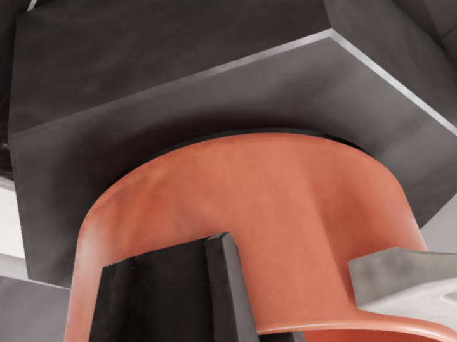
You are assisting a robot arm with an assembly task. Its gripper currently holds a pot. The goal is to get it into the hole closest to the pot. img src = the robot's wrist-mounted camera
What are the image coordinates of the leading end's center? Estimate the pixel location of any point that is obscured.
[238, 227]
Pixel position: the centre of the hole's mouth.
[238, 226]
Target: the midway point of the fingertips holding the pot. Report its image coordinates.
[185, 259]
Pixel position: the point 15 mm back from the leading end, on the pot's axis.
[246, 280]
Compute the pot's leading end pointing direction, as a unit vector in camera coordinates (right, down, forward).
[-0.09, -0.87, 0.48]
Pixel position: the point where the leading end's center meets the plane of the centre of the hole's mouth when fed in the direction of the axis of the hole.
[234, 198]
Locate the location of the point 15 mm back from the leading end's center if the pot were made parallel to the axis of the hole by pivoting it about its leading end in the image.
[247, 280]
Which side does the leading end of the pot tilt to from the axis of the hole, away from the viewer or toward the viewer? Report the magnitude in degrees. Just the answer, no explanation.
0 deg
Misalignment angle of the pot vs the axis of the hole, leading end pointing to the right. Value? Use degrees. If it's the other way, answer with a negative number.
1
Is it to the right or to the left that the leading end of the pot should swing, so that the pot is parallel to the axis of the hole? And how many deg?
Left, 1 deg
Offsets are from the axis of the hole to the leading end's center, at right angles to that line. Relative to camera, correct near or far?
Far
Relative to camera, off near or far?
Near
